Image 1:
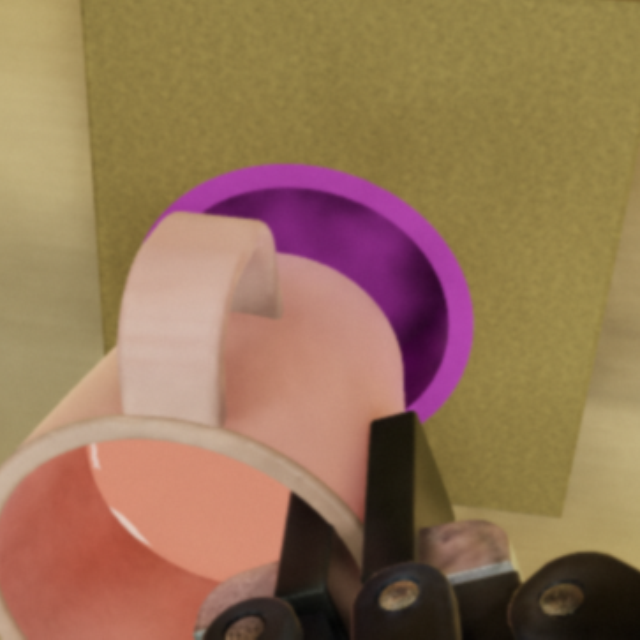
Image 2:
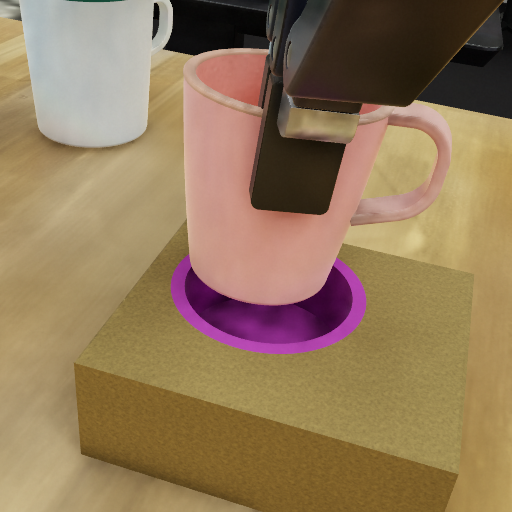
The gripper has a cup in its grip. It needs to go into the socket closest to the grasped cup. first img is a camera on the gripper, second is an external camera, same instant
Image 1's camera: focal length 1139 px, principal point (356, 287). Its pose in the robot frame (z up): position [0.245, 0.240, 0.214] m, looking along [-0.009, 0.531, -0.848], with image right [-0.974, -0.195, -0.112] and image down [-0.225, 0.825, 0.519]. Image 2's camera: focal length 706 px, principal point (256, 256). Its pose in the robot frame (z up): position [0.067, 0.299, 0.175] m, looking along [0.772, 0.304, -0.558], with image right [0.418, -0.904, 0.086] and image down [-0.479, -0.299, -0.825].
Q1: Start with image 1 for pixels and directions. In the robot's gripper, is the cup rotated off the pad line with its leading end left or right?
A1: Right
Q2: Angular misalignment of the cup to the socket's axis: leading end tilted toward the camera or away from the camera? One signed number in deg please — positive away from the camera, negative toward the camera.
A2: 2
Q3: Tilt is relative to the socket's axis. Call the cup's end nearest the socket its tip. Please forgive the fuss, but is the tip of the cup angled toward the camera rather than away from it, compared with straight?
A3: No
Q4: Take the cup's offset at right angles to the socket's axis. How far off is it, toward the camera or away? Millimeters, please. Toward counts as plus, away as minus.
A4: -5.5 mm
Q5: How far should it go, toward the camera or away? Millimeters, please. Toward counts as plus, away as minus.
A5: +5.5 mm
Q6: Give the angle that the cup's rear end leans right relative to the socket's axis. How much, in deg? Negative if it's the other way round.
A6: -4
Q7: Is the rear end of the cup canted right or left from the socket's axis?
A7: Left
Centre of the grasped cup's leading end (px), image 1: (282, 357)
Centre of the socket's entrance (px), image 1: (299, 321)
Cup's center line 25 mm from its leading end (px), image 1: (250, 433)
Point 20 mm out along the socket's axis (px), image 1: (282, 381)
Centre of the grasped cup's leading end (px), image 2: (258, 267)
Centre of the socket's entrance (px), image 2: (268, 287)
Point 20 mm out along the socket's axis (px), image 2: (274, 239)
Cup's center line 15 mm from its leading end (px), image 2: (264, 229)
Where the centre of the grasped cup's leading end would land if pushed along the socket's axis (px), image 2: (256, 280)
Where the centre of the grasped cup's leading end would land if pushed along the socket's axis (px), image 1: (287, 341)
